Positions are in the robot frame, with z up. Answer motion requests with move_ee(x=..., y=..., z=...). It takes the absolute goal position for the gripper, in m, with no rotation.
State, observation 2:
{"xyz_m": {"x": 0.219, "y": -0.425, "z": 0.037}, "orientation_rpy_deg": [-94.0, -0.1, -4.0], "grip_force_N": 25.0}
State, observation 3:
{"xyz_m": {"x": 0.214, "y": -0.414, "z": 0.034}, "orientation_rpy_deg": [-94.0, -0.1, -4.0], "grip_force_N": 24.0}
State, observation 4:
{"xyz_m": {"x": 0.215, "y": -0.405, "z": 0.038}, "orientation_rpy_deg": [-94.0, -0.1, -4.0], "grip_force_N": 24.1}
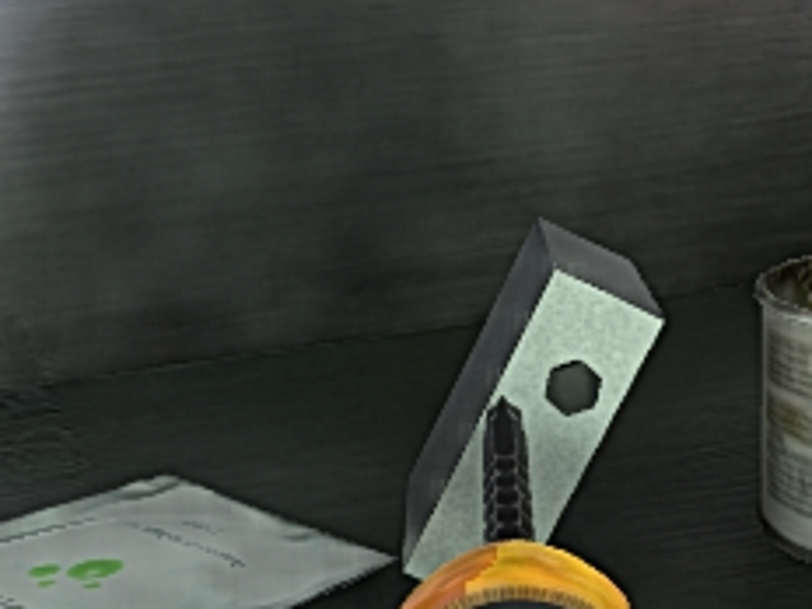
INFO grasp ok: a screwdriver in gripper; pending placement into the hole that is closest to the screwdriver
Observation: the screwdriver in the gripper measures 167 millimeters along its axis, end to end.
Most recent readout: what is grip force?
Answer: 24.1 N
